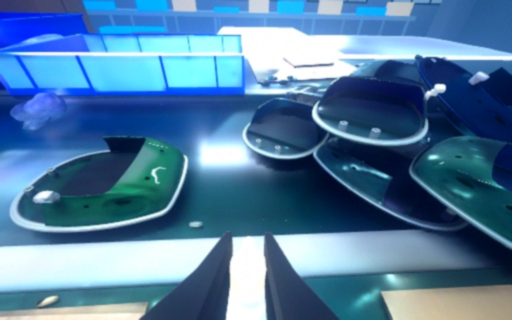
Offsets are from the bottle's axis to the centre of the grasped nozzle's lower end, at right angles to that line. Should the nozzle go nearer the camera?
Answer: Yes
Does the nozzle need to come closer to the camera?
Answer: Yes.
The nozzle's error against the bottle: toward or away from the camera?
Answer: Away
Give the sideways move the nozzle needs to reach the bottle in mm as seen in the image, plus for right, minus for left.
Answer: +2.0 mm
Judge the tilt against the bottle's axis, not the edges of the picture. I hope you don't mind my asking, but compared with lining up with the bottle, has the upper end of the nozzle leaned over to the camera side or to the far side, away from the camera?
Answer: Far side
